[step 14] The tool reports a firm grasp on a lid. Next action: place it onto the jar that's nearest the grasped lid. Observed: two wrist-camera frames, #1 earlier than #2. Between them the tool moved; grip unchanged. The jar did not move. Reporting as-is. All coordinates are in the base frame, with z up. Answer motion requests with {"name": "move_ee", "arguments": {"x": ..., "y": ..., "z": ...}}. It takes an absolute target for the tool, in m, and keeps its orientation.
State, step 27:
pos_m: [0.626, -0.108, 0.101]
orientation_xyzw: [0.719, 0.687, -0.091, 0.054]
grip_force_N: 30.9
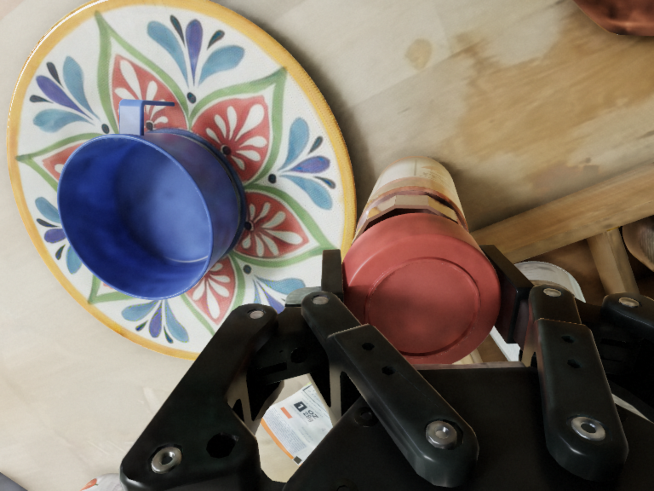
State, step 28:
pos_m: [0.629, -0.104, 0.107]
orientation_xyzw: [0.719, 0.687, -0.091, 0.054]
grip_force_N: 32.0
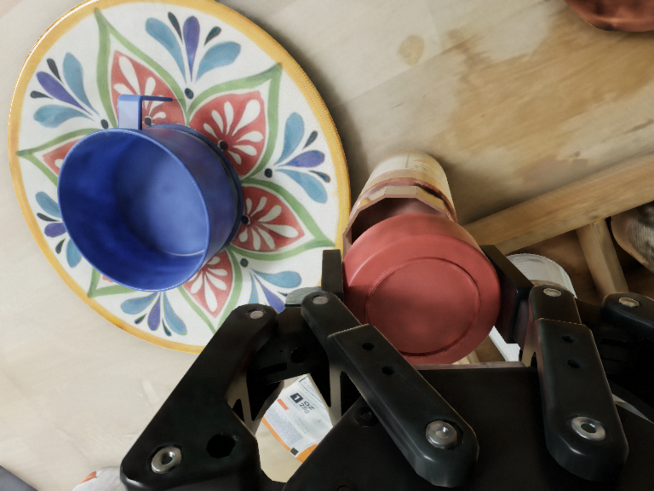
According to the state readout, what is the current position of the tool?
[0.629, -0.104, 0.107]
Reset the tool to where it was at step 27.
{"name": "move_ee", "arguments": {"x": 0.626, "y": -0.108, "z": 0.101}}
